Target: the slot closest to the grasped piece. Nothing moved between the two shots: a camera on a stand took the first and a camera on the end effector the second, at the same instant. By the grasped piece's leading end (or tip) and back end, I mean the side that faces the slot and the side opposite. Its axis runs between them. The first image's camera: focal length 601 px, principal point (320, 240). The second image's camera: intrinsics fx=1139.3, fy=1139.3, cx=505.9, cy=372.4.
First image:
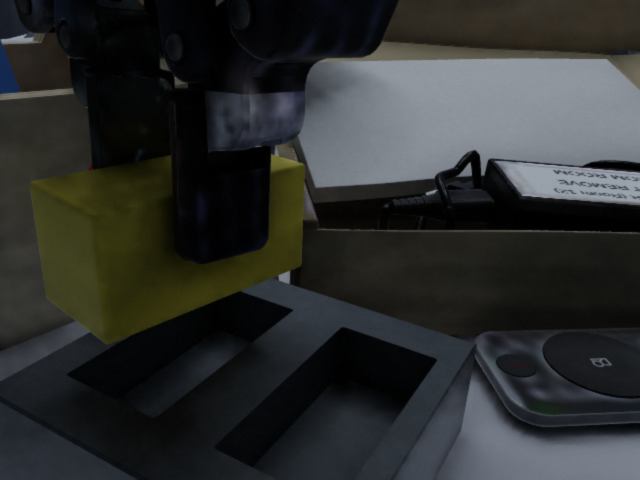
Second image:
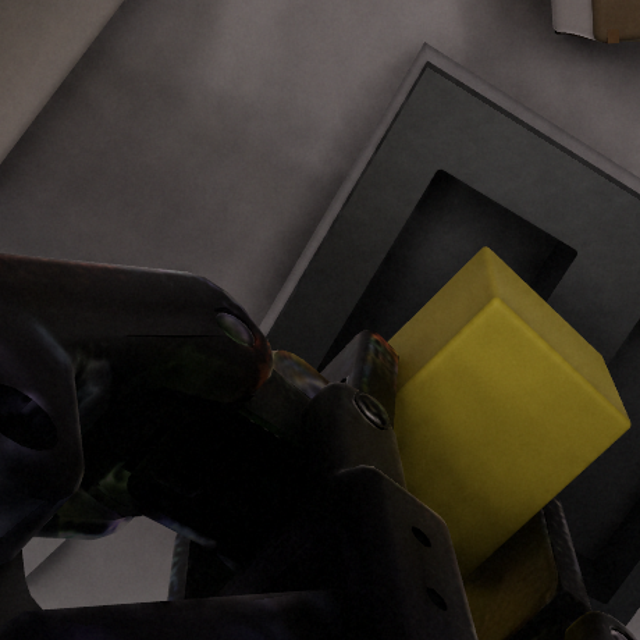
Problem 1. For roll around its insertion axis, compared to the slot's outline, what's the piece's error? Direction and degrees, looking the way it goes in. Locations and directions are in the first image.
Clockwise 13°
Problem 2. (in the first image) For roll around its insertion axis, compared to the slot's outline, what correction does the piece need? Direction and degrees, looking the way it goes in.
Counterclockwise 13°
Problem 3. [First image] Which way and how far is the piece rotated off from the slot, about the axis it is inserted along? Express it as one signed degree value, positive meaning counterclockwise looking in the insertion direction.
-13°
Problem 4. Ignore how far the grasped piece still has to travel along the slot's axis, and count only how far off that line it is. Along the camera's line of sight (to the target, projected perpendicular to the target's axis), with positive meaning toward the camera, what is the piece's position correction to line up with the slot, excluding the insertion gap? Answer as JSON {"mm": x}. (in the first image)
{"mm": -5}
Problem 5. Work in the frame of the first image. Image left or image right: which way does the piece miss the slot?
Image left
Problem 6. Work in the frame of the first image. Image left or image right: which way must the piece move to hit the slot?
Image right
